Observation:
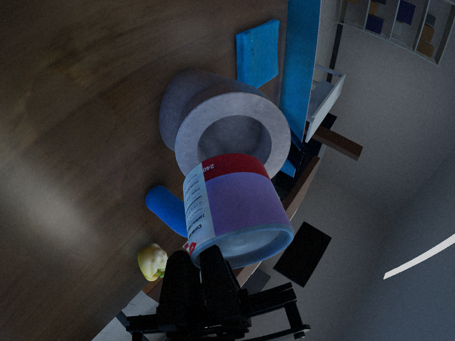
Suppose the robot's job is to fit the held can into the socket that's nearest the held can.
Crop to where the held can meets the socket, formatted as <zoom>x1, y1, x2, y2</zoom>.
<zoom>100, 70, 320, 290</zoom>
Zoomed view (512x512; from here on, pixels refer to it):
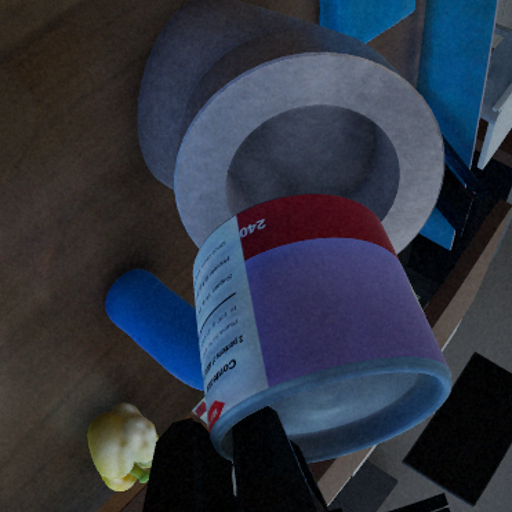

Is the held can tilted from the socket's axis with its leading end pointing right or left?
left

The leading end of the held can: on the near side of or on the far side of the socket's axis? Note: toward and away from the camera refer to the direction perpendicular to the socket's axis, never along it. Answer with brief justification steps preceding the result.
Leading end at (291, 263), socket at (314, 187)
Gap along the axis ≈ 35.0 mm
Pushed straight in, it lands at (279, 204)
Its miss has a component of 7.9 px to the far side
Scale that way ≈ 2.25 px/mm
Offset = 7.9 / 2.25 = 3.5 mm
Final answer: far side

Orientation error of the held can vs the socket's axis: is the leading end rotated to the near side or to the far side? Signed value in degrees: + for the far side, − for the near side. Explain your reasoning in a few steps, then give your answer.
If it were straight, the held can would be seen about 40° from end-on
It's seen about 54° from end-on
Its tail end leans 54 - 40 = 14° to the far side, so its leading end points to the near side
Final answer: -14
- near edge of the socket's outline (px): (295, 108)
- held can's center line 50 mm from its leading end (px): (330, 406)
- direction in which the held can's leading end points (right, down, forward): [-0.22, -0.74, 0.64]
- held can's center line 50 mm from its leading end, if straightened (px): (317, 388)
